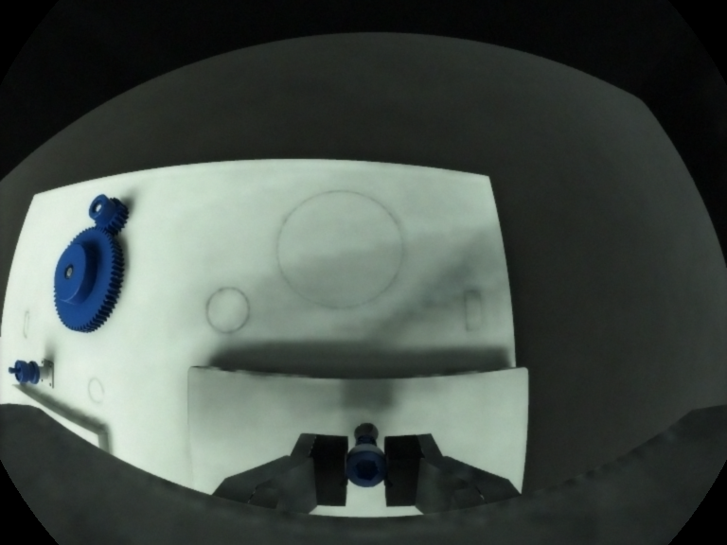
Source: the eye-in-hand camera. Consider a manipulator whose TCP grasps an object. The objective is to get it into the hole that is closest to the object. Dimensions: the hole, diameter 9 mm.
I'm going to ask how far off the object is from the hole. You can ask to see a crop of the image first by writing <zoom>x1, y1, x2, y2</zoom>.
<zoom>320, 400, 420, 500</zoom>
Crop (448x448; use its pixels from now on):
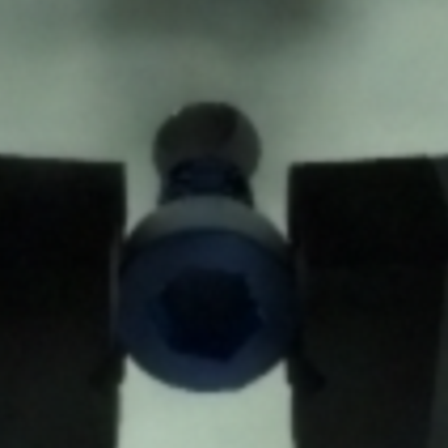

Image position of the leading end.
[205, 196]

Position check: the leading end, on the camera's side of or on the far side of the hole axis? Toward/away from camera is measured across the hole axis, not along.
far side

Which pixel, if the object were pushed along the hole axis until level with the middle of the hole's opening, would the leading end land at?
[205, 194]

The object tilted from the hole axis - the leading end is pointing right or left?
right

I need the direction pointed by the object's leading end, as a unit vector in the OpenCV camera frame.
[0.02, 0.31, 0.95]

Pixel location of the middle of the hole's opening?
[207, 152]

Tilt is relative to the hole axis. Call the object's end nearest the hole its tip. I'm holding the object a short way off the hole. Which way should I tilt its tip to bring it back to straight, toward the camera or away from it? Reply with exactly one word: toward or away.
toward

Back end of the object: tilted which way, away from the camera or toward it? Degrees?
Toward the camera, 3°

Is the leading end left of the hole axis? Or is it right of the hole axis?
left

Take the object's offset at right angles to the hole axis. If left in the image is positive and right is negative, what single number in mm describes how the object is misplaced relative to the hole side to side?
+1.5 mm

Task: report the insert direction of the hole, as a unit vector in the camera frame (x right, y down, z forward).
[-0.09, 0.29, 0.95]

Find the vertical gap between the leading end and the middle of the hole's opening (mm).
0.5

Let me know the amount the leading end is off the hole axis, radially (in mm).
4.1
